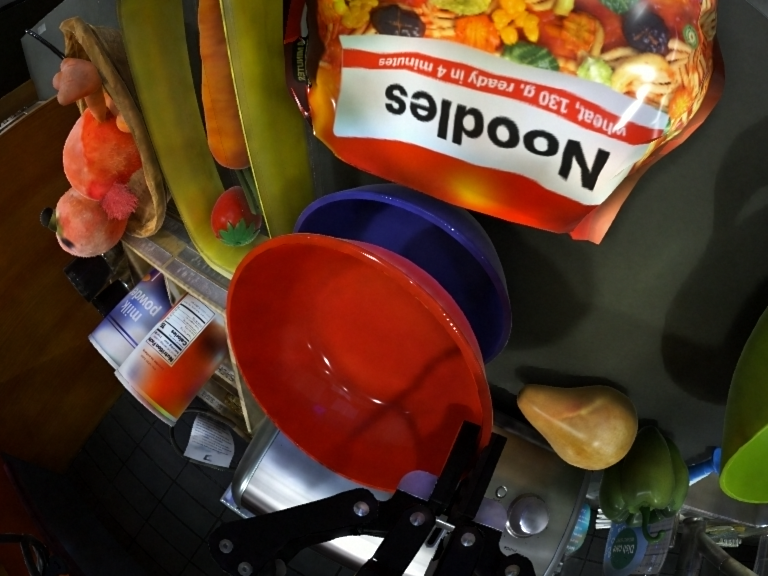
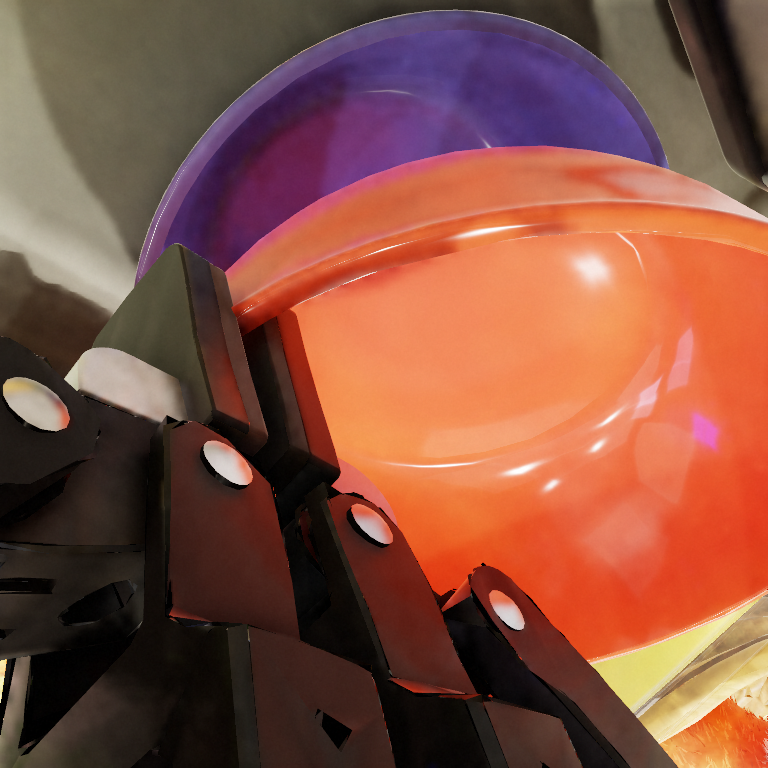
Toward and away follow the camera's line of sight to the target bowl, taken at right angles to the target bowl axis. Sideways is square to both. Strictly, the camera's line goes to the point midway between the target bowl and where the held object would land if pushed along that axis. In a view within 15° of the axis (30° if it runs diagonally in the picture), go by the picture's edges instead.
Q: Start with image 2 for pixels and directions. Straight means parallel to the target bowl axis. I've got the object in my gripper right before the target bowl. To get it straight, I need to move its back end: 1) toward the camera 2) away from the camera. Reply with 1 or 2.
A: 1
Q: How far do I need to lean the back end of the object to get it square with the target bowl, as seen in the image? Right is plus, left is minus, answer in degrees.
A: 21°
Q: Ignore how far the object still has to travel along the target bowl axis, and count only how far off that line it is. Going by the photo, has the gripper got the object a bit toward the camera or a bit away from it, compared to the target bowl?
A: A bit toward the camera, 8 mm.
